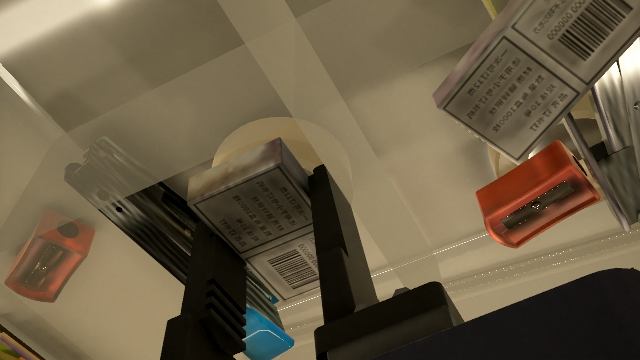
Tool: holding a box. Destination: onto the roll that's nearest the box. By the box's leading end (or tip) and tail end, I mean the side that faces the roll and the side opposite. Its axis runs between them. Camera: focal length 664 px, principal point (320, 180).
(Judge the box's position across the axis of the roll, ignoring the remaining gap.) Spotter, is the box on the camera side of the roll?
Yes

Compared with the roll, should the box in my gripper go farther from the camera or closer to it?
It should go farther from the camera.

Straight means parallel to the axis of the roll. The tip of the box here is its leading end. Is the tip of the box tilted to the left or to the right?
The tip is tilted to the left.

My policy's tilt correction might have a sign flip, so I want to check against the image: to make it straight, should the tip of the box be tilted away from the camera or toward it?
The tip should be tilted away from the camera.
